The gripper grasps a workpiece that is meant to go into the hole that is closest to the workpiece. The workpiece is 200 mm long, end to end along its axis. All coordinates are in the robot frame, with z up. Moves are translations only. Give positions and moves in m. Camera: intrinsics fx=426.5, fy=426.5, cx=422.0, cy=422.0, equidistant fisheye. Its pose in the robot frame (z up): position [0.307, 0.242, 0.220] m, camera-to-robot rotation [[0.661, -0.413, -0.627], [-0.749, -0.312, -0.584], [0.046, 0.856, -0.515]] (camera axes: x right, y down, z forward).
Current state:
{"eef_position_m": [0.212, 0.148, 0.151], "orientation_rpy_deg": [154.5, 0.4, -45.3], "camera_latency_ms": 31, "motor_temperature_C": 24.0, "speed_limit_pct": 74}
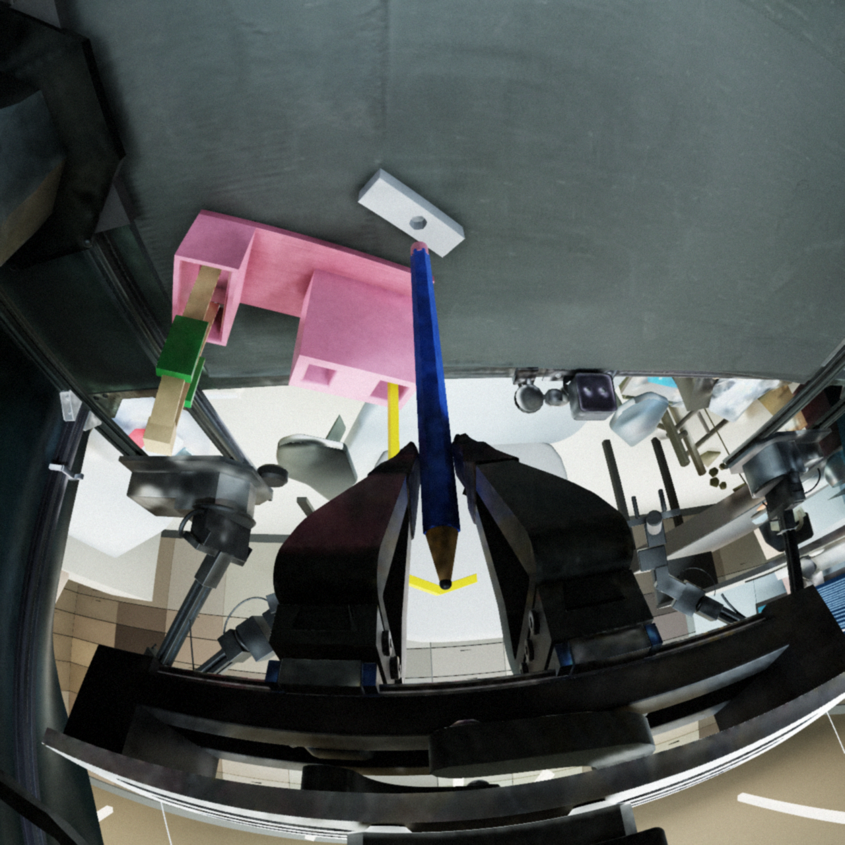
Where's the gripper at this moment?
[0.212, 0.148, 0.151]
